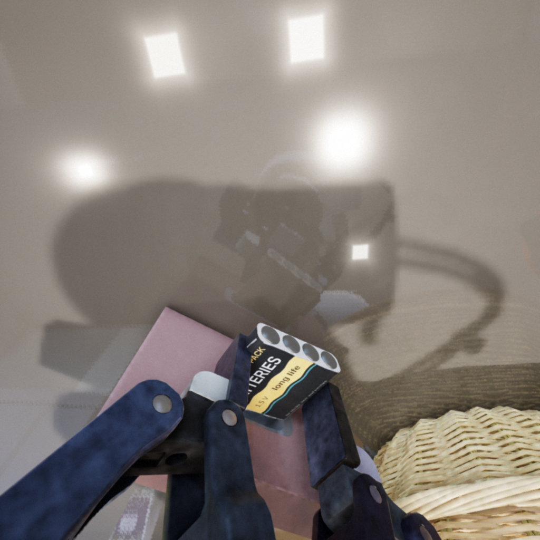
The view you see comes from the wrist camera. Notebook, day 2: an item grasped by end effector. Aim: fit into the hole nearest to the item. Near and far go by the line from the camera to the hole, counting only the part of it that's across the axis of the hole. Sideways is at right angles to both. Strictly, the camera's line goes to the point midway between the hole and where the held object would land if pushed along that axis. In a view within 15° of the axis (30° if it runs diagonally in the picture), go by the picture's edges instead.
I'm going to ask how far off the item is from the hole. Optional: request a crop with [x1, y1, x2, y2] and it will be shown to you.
[170, 330, 330, 490]
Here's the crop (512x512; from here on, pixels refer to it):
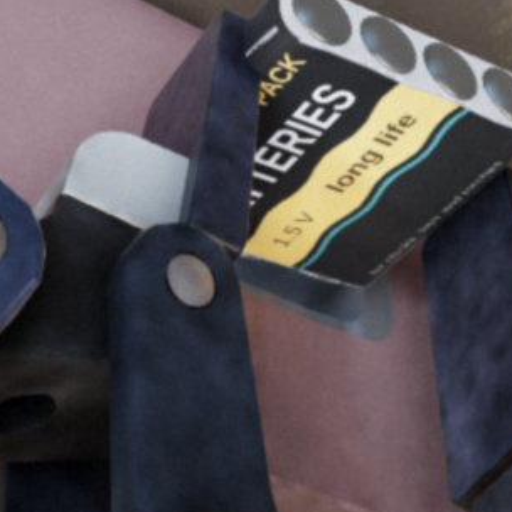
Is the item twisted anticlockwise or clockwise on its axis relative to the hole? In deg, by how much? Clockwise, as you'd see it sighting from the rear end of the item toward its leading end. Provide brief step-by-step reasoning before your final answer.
Across its leading end, its midline runs from (121, 187) to (369, 263)
Matched to the hole, that would run from (124, 168) to (370, 283)
So it's rolled about 8° anticlockwise
=> Anticlockwise, 8 degrees
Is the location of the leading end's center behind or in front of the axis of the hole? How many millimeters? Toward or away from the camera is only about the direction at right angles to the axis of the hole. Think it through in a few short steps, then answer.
Leading end at (252, 227), hole at (240, 241)
Gap along the axis ≈ 1.9 mm
Pushed straight in, it lands at (246, 234)
Its miss has a component of 8.8 px away from the viewer
Scale that way ≈ 5.2 px/mm
Offset = 8.8 / 5.2 = 1.7 mm
=> Behind, 1.7 mm
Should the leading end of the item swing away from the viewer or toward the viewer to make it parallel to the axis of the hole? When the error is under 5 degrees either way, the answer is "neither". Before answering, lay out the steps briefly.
Leading end at (252, 227)
30 mm back along its center line: (366, 113)
If it were straight, that would be at (361, 115)
The difference has a component of 5.6 px away from the viewer
At about 4.5 px/mm, that's 5.6 / 4.5 = 1.2 mm
Its rear end leans asin(1.2 / 30) = 2° that way, so its leading end points toward the viewer
=> neither
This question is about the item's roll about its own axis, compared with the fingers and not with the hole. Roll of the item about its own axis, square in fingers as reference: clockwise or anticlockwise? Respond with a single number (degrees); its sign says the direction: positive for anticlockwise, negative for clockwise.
10
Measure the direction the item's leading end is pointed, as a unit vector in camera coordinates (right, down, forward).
[-0.56, 0.73, 0.39]
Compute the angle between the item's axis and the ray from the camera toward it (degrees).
45 degrees
